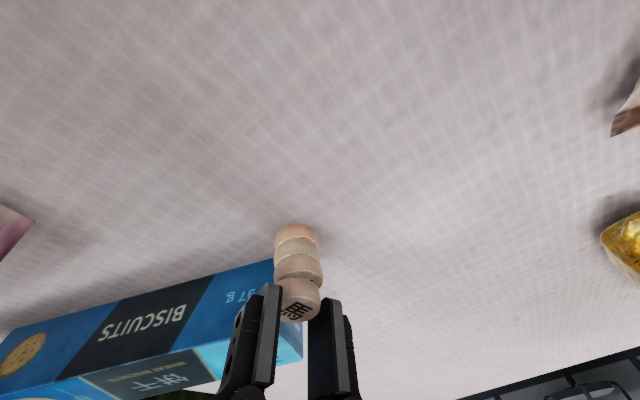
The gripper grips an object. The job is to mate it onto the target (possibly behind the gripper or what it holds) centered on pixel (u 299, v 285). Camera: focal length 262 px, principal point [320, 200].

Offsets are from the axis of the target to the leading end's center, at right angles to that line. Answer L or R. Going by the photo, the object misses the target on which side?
L
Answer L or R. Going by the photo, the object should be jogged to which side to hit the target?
R
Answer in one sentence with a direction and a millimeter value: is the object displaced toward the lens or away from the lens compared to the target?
It is displaced 1 mm away from the lens.
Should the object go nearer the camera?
Yes
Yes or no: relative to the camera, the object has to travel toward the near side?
Yes
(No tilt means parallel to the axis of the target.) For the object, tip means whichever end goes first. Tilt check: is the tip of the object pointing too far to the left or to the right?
right
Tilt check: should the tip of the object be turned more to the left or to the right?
left
